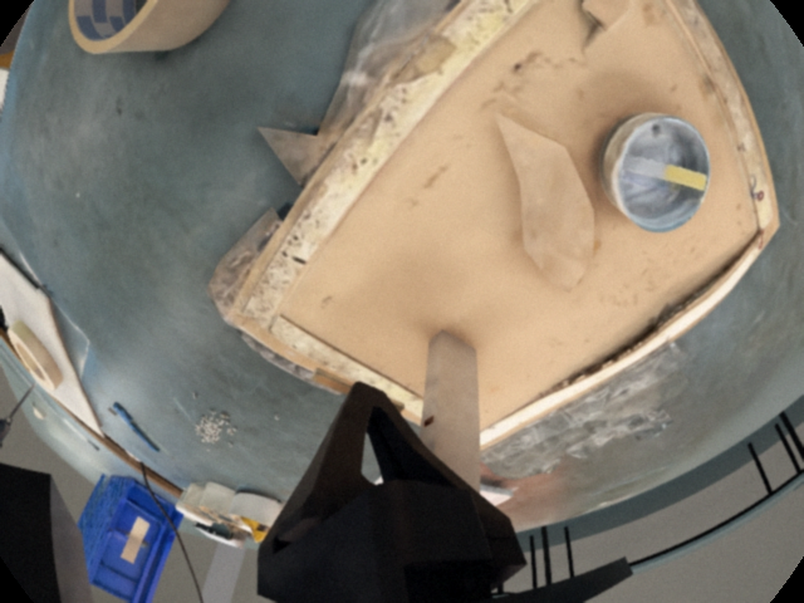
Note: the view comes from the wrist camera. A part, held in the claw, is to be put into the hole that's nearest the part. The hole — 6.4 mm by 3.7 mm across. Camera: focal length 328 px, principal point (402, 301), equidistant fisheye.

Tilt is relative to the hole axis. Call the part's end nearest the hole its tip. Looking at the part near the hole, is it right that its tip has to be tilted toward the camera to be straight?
Yes
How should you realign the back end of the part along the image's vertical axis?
Tilt it up
